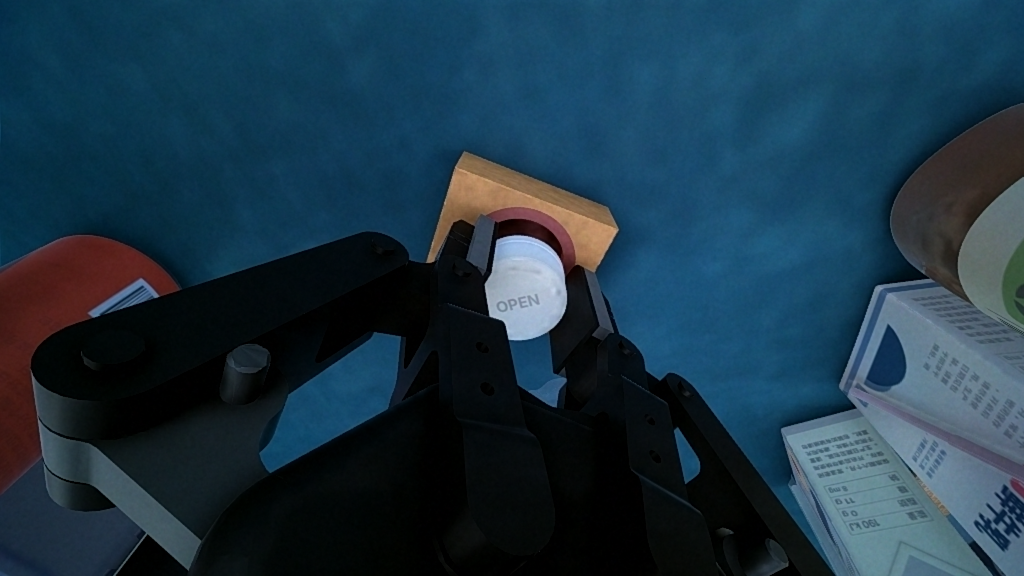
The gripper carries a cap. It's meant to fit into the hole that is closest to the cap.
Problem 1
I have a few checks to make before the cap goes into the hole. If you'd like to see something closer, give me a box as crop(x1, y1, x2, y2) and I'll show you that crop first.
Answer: crop(430, 180, 590, 340)
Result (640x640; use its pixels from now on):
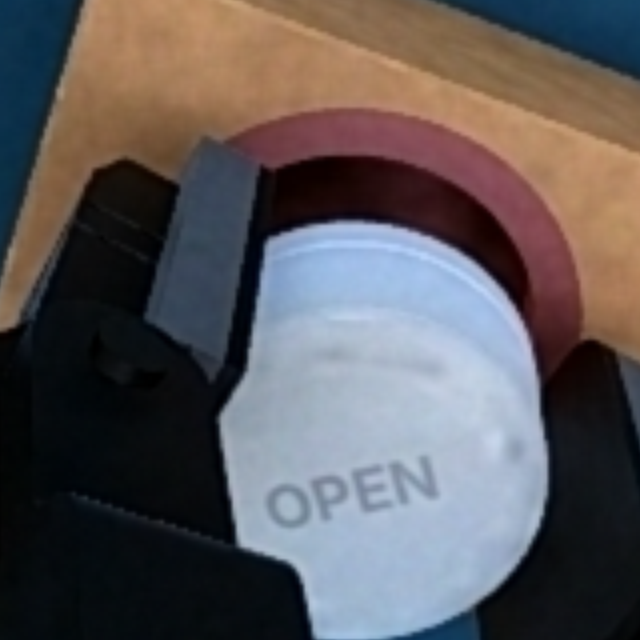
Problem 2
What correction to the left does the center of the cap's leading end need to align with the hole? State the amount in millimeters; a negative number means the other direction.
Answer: 0
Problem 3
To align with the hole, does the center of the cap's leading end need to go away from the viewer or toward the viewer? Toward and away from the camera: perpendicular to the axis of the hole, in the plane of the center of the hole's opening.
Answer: toward
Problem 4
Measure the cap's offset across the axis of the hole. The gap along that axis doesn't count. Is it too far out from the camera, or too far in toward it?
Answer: Too far out from the camera, 3 mm.
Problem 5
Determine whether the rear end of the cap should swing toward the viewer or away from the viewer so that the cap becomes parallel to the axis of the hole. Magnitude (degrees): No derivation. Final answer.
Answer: away, 0.5°
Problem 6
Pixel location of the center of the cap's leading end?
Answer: [351, 390]
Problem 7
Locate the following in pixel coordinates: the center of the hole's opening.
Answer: [350, 328]
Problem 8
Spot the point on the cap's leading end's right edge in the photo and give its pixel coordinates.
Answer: [535, 396]
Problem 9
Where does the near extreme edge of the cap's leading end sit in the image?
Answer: [358, 220]
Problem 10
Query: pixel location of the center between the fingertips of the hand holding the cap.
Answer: [377, 371]
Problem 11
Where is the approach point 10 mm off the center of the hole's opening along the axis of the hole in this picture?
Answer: [348, 382]
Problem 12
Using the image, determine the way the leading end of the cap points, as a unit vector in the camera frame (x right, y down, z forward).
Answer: [0.02, -0.52, 0.86]
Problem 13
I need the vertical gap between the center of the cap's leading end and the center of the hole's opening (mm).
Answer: 6 mm
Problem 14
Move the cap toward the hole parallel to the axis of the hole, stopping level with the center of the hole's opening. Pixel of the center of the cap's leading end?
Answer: [352, 358]
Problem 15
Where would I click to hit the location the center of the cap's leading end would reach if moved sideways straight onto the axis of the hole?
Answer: [349, 360]
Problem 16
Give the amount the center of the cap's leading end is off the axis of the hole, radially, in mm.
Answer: 3 mm
